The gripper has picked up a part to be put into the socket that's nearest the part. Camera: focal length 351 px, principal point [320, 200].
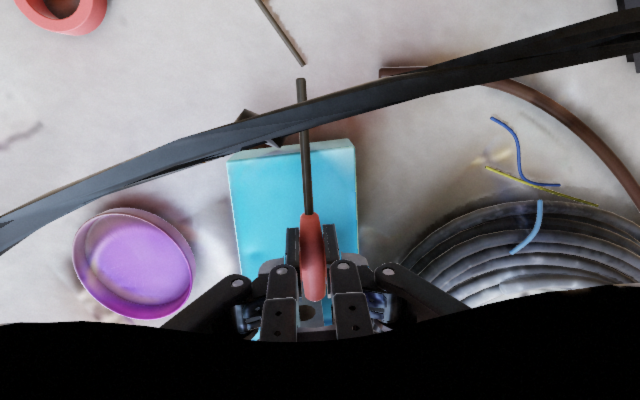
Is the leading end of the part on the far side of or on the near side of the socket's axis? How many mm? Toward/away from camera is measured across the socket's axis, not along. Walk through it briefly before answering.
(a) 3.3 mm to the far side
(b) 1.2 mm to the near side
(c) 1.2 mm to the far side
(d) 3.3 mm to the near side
Leading end at [315, 297], socket at [302, 312]
Gap along the axis ≈ 11.9 mm
Pushed straight in, it lands at [316, 314]
Its miss has a component of 3.5 px to the near side
Scale that way ≈ 1.07 px/mm
Offset = 3.5 / 1.07 = 3.3 mm
Answer: d

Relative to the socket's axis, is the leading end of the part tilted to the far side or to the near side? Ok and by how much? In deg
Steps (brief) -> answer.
If it were straight, the part would be seen about 56° from end-on
It's seen about 56° from end-on
Its rear end leans 56 - 56 = 0°
Answer: 0 deg
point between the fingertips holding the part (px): [311, 241]
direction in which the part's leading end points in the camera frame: [0.06, 0.95, 0.31]
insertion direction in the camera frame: [0.06, 0.94, 0.32]
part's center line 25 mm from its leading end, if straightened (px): [312, 258]
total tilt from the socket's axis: 1 deg
